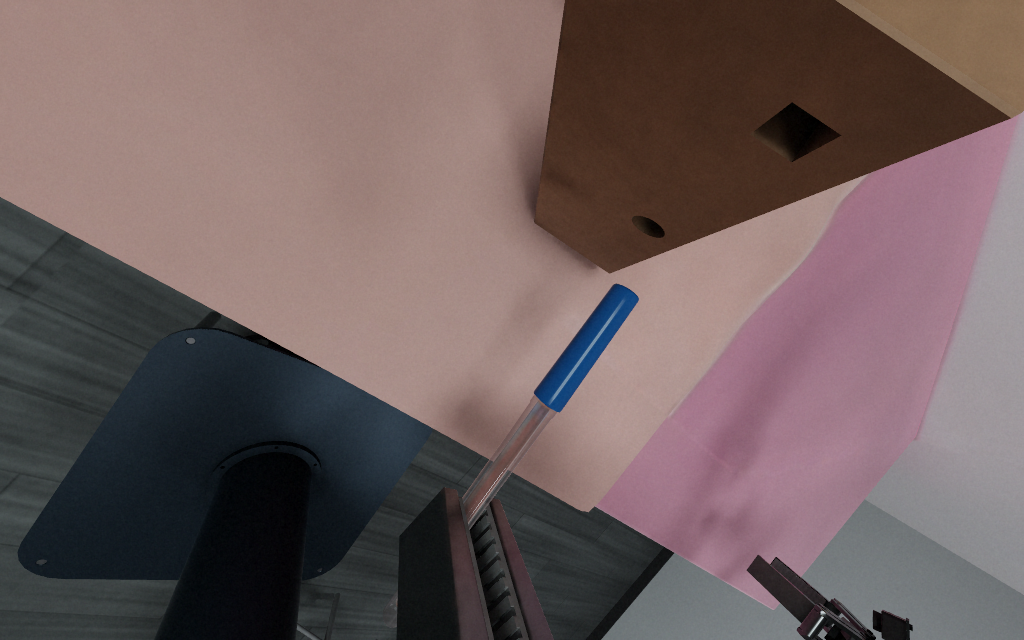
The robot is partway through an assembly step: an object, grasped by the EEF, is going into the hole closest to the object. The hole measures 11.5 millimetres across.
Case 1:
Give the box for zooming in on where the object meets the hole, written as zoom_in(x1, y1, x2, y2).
zoom_in(490, 180, 740, 430)
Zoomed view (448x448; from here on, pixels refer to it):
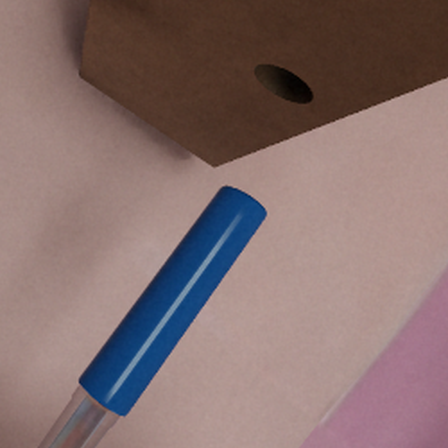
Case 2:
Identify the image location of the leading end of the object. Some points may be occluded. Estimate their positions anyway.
(245, 198)
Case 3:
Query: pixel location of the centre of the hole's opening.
(282, 84)
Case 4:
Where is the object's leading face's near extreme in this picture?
(250, 193)
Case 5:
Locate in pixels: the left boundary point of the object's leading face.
(222, 183)
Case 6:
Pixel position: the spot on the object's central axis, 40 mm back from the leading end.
(104, 393)
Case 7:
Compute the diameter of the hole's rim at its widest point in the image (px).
66 px
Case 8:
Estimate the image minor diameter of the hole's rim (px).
27 px
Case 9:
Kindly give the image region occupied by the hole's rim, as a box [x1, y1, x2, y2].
[253, 63, 313, 103]
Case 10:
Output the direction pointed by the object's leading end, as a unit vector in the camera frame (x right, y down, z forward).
[0.58, -0.82, -0.04]
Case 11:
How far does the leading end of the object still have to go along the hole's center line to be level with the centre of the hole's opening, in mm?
22.2 mm
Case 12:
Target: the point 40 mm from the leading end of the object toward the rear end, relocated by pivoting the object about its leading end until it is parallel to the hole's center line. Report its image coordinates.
(108, 395)
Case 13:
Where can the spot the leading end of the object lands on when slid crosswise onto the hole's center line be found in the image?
(211, 188)
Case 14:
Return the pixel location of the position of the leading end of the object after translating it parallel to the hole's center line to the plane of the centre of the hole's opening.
(324, 84)
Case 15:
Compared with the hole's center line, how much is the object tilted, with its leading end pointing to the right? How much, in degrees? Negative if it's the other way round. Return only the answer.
+1
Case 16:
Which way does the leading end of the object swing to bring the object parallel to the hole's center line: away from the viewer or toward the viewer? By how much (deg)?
toward, 1°
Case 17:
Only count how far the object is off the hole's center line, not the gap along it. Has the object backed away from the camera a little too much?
No
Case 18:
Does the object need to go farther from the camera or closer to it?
Farther from the camera, by 7.7 mm.
